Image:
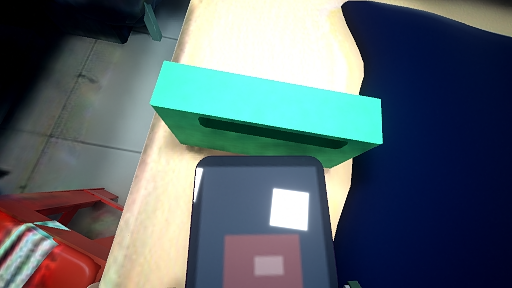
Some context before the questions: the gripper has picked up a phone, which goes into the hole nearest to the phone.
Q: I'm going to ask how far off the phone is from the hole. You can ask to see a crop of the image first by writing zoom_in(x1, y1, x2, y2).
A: zoom_in(160, 18, 430, 288)
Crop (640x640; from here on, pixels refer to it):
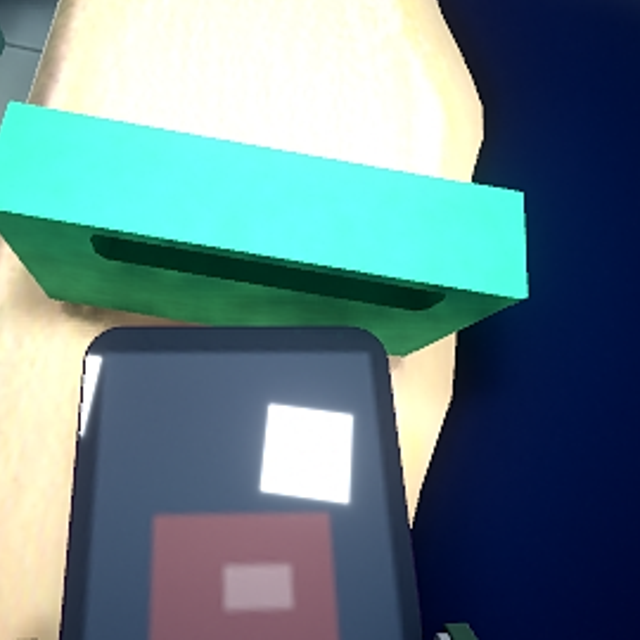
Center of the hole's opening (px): (266, 275)
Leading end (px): (236, 328)
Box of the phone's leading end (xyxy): [101, 323, 371, 332]
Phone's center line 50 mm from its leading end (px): (241, 545)
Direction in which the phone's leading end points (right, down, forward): [-0.01, -0.93, 0.36]
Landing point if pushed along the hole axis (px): (241, 294)
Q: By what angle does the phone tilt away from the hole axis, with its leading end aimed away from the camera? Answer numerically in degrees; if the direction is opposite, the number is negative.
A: 2
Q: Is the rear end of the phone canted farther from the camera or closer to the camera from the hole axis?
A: Closer
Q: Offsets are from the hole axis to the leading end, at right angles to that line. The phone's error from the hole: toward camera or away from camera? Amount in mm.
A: Away from camera, 15.8 mm.
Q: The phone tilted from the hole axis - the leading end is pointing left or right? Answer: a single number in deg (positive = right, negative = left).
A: -9
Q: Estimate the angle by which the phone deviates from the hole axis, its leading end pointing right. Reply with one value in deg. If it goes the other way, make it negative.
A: -9
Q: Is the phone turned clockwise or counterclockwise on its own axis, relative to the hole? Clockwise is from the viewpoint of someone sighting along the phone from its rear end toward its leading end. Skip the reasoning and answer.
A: Counterclockwise
